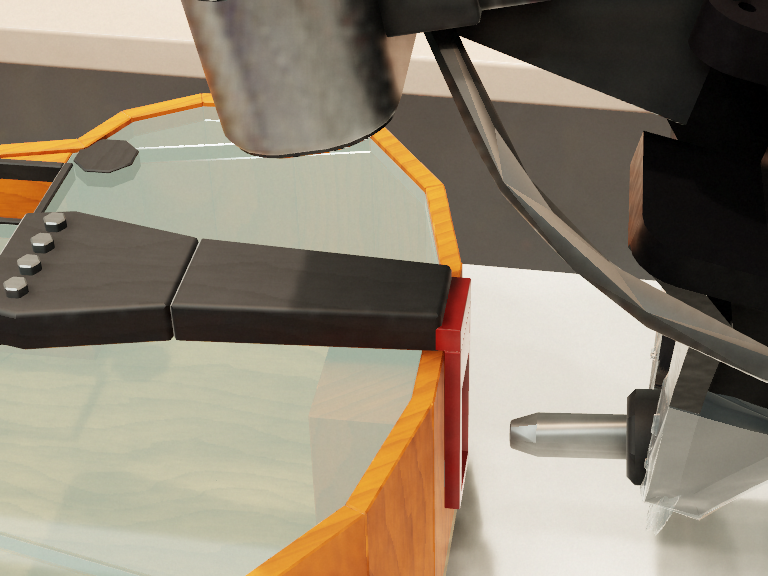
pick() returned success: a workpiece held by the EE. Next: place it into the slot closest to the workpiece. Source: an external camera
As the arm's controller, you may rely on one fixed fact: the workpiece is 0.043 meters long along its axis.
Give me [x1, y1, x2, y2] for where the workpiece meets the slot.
[380, 280, 670, 570]
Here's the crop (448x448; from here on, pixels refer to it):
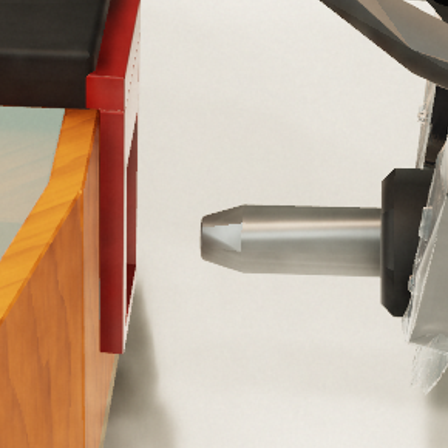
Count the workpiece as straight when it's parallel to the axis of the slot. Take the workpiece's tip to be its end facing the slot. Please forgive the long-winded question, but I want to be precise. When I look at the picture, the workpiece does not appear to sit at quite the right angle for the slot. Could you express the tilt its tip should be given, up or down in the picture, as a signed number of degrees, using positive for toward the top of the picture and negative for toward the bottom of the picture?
+3.4°
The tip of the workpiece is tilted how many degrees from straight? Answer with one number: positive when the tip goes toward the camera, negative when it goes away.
-2.6°
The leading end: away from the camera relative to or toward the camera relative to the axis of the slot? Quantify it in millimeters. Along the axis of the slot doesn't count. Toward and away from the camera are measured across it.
Can't tell exactly from this view: somewhere between 17.0 mm toward and 5.0 mm toward. A closer look or another angle would help.
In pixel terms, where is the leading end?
[201, 238]
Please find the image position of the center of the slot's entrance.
[130, 217]
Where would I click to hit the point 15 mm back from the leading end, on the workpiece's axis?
[329, 241]
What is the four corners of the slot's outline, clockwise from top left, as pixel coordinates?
[136, 113], [133, 264], [125, 319], [127, 167]
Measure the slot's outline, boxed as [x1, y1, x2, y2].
[125, 113, 136, 319]
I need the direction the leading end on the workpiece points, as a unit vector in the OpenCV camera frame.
[-0.99, -0.01, 0.17]
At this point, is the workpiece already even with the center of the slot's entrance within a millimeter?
No
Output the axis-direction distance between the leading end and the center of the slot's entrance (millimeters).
9.1
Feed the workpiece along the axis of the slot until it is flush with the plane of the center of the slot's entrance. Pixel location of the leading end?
[125, 231]
